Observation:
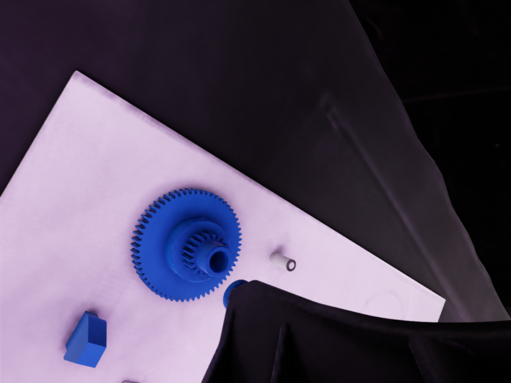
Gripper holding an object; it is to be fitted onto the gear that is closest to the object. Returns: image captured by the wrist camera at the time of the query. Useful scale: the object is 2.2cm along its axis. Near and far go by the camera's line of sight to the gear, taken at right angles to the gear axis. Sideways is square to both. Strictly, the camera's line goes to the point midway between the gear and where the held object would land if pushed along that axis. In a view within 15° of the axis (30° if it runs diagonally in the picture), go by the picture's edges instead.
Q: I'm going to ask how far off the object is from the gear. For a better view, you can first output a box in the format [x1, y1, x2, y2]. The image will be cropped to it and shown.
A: [140, 200, 270, 330]
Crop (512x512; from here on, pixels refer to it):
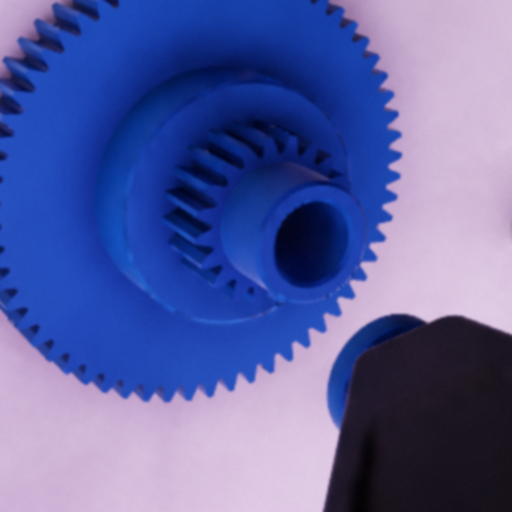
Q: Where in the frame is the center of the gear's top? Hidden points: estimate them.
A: [314, 243]
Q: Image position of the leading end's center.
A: [384, 377]
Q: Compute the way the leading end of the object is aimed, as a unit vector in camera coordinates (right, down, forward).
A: [-0.54, -0.14, 0.83]
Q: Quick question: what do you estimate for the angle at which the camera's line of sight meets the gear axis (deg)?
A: 33 degrees
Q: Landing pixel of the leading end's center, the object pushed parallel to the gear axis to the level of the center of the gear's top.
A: [285, 309]
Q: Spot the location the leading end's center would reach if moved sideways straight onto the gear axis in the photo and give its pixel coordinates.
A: [416, 302]
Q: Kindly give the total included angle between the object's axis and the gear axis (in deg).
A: 1 degree
